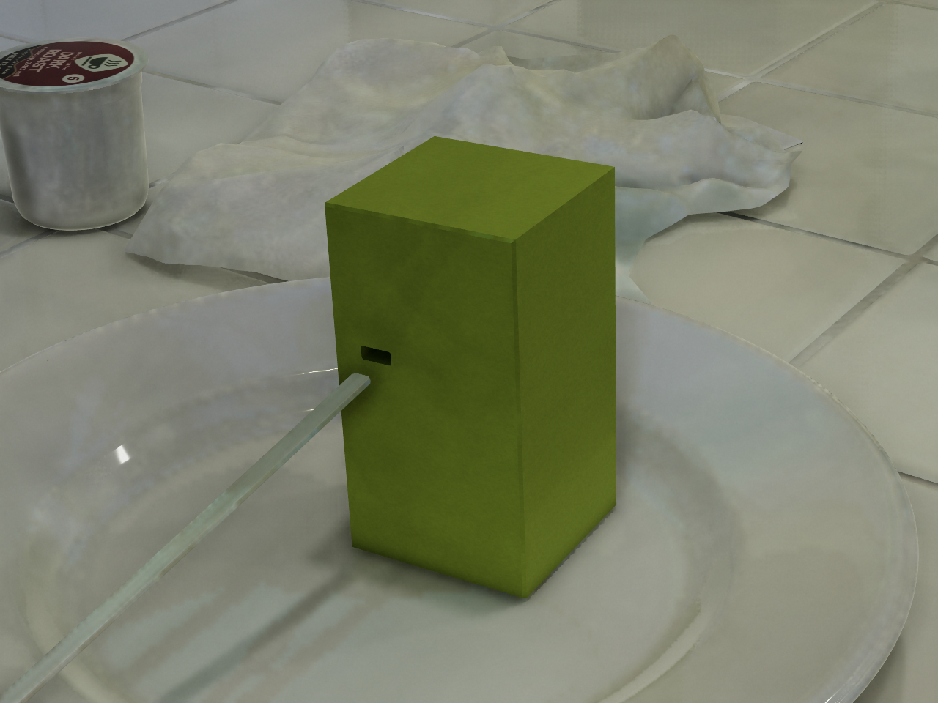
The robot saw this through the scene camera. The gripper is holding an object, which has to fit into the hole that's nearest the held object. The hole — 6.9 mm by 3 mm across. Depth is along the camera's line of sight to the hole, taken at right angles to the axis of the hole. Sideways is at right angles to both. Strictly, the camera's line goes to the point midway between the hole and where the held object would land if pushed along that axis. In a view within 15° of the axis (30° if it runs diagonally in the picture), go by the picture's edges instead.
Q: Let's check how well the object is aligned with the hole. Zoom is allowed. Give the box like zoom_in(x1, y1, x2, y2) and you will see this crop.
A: zoom_in(260, 290, 450, 480)
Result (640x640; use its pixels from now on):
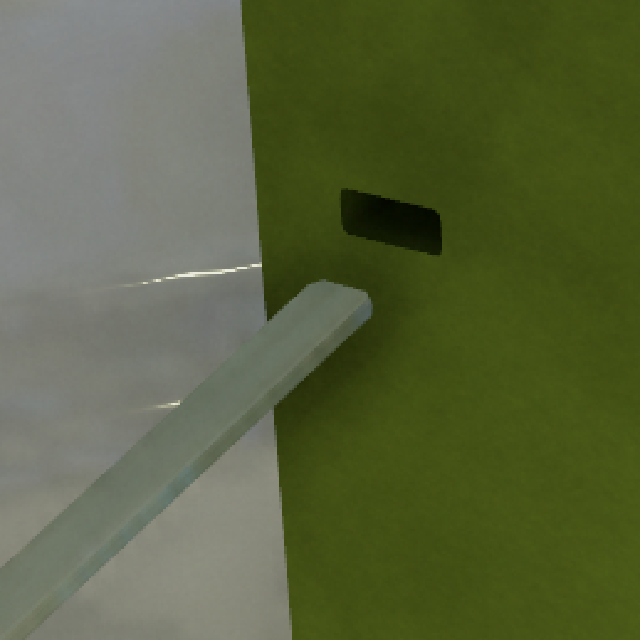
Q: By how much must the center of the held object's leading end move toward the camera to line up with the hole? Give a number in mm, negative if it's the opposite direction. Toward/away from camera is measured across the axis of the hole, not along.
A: 2
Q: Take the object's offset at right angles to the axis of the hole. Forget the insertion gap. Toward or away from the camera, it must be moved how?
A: Toward the camera
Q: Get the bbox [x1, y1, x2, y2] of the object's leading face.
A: [313, 277, 380, 310]
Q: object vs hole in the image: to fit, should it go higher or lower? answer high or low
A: high
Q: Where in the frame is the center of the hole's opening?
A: (391,221)
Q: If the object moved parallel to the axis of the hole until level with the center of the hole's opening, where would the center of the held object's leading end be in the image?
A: (385,264)
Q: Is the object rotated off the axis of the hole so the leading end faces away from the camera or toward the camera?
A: toward
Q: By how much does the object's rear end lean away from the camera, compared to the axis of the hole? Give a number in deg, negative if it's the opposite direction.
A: 15.6
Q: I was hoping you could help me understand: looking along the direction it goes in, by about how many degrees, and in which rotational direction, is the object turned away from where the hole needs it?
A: 6.3° counterclockwise
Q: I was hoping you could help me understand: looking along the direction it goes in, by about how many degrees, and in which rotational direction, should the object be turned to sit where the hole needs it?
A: 6.3° clockwise
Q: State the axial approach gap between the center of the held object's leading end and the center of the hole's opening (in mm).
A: 4 mm
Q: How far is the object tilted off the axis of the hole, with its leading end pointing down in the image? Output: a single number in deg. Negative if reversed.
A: -4.7
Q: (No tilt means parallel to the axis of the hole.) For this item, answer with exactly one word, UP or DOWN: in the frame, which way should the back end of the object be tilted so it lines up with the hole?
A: UP
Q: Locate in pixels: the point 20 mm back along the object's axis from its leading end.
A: (116,503)
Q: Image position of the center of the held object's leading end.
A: (346,293)
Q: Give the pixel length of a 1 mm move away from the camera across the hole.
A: 12.7
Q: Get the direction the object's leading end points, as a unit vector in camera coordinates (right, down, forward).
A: [0.61, -0.57, 0.55]
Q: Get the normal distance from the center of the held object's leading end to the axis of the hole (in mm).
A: 3 mm
